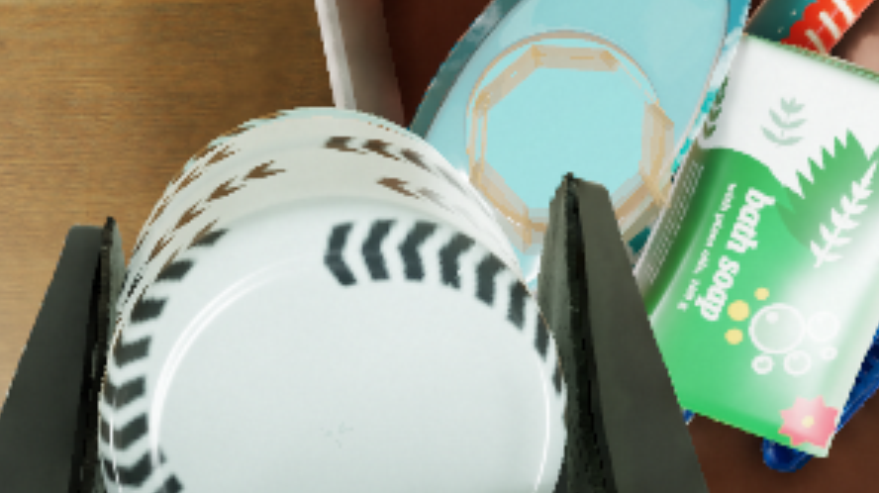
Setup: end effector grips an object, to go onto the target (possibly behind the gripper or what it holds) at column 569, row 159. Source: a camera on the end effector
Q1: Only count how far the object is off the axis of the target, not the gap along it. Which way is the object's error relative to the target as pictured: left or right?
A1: Left
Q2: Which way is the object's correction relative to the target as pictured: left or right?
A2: Right
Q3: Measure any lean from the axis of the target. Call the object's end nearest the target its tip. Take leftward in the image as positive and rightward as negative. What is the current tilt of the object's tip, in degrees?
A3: 12°
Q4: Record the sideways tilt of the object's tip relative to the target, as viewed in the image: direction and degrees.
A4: Left, 12°
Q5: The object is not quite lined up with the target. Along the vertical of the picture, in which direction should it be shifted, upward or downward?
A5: Upward
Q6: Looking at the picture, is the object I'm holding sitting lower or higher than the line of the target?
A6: lower
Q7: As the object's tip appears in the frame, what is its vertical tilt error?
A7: Tip tilted up
